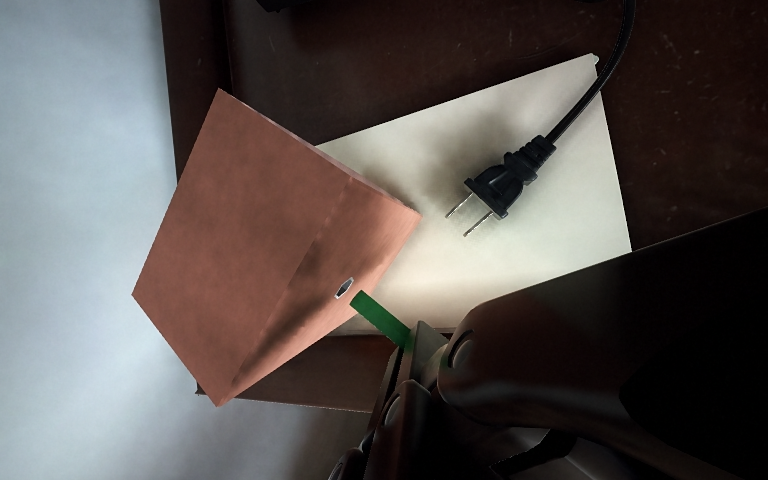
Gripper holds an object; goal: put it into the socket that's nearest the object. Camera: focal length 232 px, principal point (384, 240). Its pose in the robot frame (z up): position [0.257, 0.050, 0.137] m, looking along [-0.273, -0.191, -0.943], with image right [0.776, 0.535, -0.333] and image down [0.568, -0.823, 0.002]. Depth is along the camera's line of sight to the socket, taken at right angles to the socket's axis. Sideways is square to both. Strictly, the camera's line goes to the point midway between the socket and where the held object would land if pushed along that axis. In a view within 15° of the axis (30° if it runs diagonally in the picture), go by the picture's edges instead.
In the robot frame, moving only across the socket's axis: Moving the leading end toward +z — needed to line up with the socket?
No
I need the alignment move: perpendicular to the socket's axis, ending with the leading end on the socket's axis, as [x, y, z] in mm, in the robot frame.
[0.0, -0.9, -1.8]
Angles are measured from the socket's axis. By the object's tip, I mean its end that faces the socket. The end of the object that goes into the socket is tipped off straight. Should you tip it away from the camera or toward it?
away
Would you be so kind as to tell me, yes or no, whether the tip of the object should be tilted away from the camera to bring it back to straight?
Yes
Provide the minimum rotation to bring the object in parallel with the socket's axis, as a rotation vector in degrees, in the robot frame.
[0, -5, 2]
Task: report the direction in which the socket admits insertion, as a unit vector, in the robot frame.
[-1.00, 0.00, 0.00]
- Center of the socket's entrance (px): (344, 288)
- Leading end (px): (355, 297)
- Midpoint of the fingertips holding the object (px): (429, 354)
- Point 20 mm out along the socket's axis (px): (384, 322)
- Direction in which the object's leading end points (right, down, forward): [-0.78, -0.59, 0.18]
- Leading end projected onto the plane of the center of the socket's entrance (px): (343, 287)
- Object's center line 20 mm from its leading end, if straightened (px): (398, 334)
